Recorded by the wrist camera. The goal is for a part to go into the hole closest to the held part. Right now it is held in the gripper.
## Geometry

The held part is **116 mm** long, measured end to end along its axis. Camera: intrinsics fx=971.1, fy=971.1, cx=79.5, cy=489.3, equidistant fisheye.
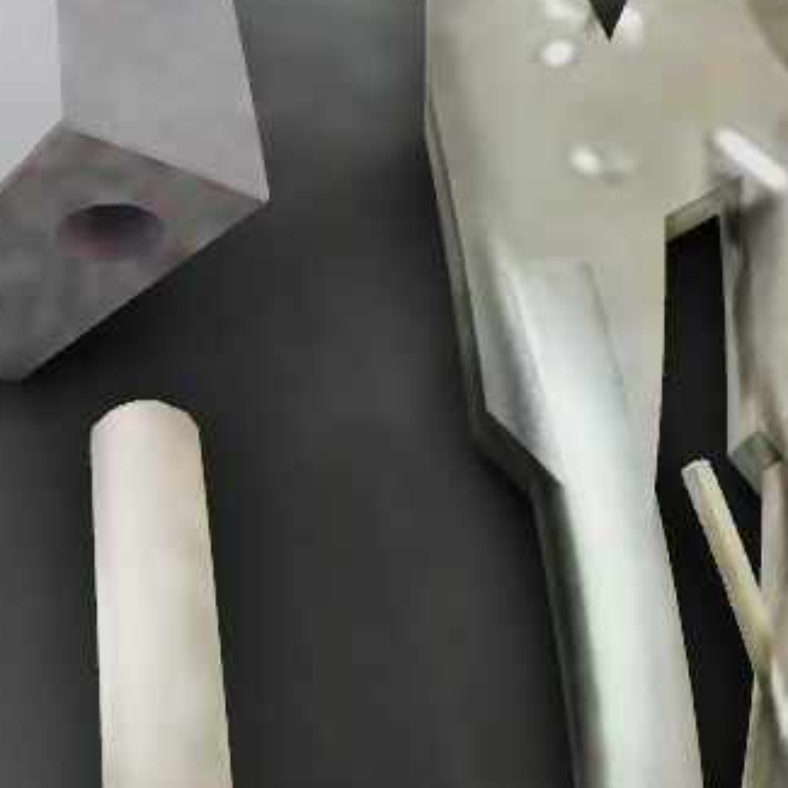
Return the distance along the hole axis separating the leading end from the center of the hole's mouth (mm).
19.5
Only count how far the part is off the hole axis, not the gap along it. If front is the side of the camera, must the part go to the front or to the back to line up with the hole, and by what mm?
To the front, 2.5 mm.
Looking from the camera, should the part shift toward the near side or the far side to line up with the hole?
Near side
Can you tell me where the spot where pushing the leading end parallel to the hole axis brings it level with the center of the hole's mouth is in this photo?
(129, 246)
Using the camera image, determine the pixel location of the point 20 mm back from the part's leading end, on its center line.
(156, 622)
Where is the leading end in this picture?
(143, 424)
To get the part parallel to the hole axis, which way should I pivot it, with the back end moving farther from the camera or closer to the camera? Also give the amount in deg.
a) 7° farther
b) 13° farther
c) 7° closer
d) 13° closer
b
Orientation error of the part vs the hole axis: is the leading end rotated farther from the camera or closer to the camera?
farther
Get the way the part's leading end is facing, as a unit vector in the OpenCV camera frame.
[-0.03, -0.86, 0.51]
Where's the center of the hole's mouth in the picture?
(109, 235)
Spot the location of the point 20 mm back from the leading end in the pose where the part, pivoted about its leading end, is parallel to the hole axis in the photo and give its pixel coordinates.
(158, 636)
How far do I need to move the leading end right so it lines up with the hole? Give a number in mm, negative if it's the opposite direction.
-1.8
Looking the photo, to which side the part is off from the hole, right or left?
Right
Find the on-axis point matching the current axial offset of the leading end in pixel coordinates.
(122, 416)
